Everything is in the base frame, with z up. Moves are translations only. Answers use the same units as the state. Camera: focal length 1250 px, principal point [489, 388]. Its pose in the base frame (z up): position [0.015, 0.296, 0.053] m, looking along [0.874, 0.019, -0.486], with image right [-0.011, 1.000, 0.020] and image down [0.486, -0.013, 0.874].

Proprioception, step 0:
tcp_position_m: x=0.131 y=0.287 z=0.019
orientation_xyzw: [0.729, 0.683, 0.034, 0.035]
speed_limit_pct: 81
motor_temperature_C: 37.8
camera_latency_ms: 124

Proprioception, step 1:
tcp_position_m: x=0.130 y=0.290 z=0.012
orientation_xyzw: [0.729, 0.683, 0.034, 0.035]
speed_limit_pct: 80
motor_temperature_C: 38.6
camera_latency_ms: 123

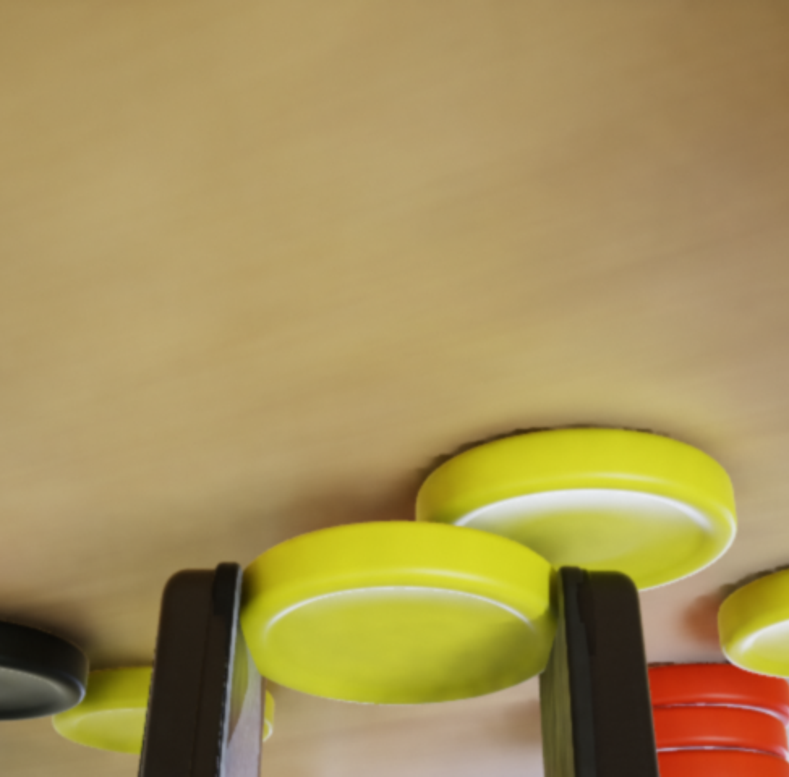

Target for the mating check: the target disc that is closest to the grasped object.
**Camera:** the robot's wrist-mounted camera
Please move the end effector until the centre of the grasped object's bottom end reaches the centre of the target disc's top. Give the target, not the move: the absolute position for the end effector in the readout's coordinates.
x=0.131 y=0.307 z=0.007
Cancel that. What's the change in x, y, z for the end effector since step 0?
x=-0.001 y=0.003 z=-0.007
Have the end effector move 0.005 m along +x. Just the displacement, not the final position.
x=0.005 y=0.000 z=0.000
